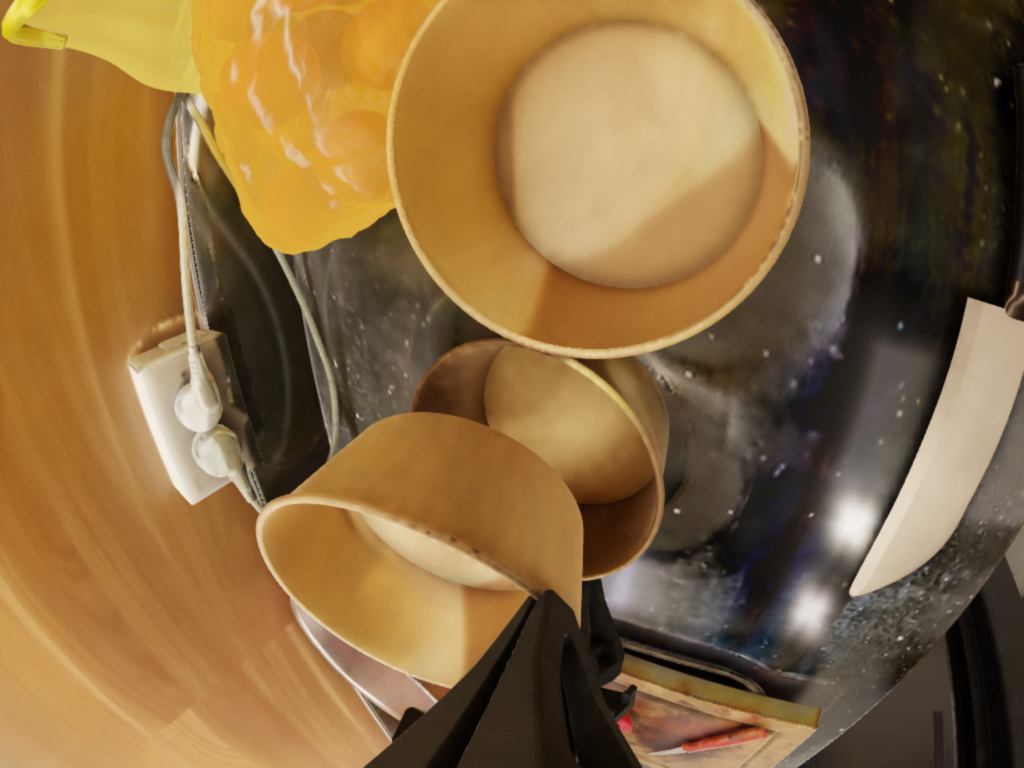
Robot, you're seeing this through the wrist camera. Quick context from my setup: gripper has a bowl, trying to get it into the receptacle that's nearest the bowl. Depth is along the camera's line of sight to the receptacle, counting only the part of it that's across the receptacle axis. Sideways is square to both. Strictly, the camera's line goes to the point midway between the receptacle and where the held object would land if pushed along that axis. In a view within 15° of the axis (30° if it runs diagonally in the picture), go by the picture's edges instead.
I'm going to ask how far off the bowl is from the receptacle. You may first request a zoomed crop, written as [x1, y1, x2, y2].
[240, 230, 730, 720]
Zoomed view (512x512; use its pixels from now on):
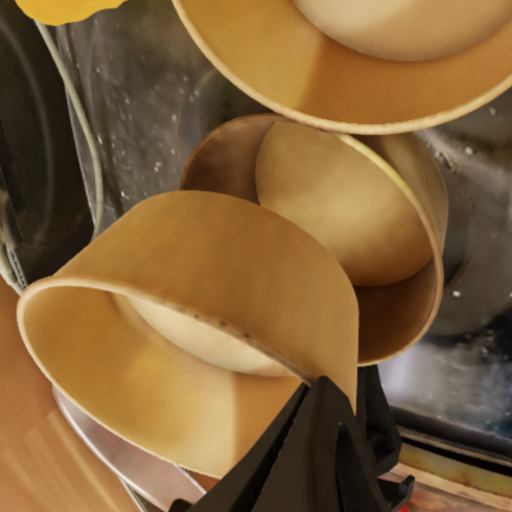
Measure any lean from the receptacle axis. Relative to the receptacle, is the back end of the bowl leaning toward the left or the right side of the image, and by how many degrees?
Toward the right side, 15 degrees
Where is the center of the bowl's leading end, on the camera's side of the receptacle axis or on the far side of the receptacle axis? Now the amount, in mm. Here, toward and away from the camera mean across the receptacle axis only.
18.6 mm to the far side
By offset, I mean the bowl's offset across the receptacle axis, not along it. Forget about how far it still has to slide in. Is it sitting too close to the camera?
No
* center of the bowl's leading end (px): (228, 297)
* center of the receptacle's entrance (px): (293, 259)
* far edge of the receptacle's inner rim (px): (236, 317)
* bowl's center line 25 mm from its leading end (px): (208, 339)
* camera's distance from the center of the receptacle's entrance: 22.1 cm
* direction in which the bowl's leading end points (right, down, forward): [0.26, -0.51, 0.82]
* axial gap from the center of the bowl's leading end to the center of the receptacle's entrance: 28.4 mm
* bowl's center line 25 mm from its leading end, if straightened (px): (195, 330)
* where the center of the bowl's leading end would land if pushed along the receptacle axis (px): (260, 264)
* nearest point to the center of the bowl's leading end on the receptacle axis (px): (261, 294)
